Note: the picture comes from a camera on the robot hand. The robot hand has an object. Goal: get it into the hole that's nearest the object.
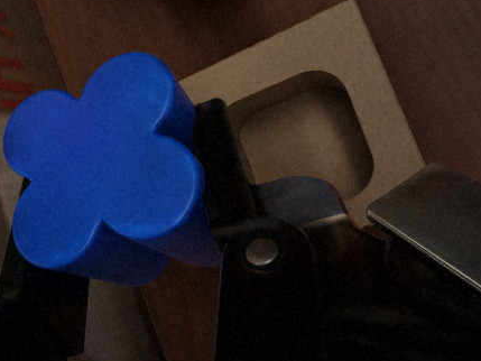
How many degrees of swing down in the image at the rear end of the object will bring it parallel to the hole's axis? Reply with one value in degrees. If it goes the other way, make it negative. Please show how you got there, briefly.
Leading end at (161, 205)
30 mm back along its center line: (111, 172)
If it were straight, that would be at (93, 208)
The difference has a component of 37.9 px up in the image
At about 5.12 px/mm, that's 37.9 / 5.12 = 7.4 mm
Its rear end leans asin(7.4 / 30) = 14° that way, so its leading end points down in the image
=> 14

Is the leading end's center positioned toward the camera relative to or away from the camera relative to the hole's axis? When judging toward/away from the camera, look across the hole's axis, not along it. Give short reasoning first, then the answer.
Leading end at (161, 205), hole at (287, 147)
Gap along the axis ≈ 36.0 mm
Pushed straight in, it lands at (213, 203)
Its miss has a component of 67.3 px away from the camera
Scale that way ≈ 3.37 px/mm
Offset = 67.3 / 3.37 = 20.0 mm
=> Away

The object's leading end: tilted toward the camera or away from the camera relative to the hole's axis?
Away

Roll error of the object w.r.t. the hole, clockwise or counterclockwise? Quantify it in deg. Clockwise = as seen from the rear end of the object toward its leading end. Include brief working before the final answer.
Across its leading end, its midline runs from (97, 227) to (232, 182)
Matched to the hole, that would run from (96, 225) to (233, 184)
So it's rolled about 1° counterclockwise
=> Counterclockwise, 1 degree

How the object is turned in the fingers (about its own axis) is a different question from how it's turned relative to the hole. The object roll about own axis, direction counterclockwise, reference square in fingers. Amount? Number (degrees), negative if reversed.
0
